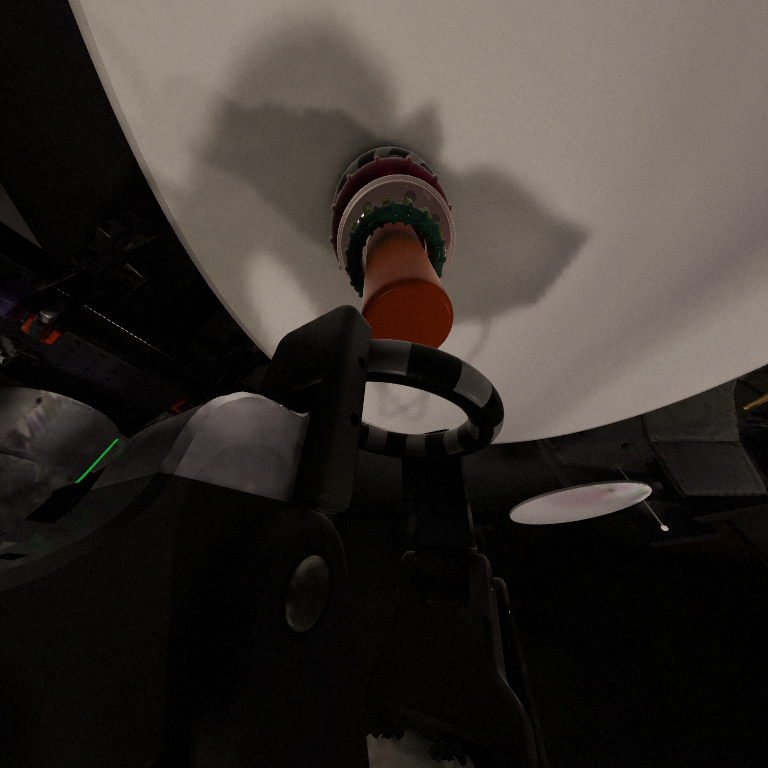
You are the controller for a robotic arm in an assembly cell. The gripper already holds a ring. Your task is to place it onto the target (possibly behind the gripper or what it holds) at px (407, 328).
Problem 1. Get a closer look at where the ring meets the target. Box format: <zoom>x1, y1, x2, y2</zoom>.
<zoom>240, 230, 510, 500</zoom>
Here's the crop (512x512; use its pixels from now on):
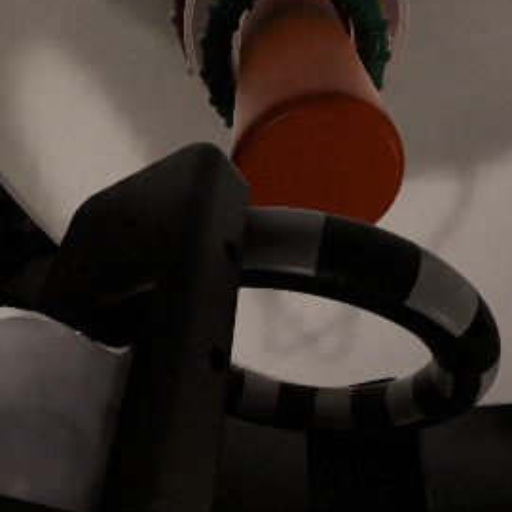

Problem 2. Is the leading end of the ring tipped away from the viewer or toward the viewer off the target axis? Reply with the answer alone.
Toward

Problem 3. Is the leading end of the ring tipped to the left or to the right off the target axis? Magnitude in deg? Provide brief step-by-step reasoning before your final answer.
Leading end at (296, 325)
10 mm back along its center line: (286, 381)
If it were straight, that would be at (300, 376)
The difference has a component of 15.5 px to the left
At about 6.54 px/mm, that's 15.5 / 6.54 = 2.4 mm
Its rear end leans asin(2.4 / 10) = 14° that way, so its leading end points to the right
So: Right, 14 deg
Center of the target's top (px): (317, 186)
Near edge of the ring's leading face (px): (259, 197)
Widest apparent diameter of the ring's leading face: 365 px
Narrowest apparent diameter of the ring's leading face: 189 px
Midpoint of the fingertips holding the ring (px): (289, 299)
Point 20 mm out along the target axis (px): (328, 243)
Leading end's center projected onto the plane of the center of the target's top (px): (284, 191)
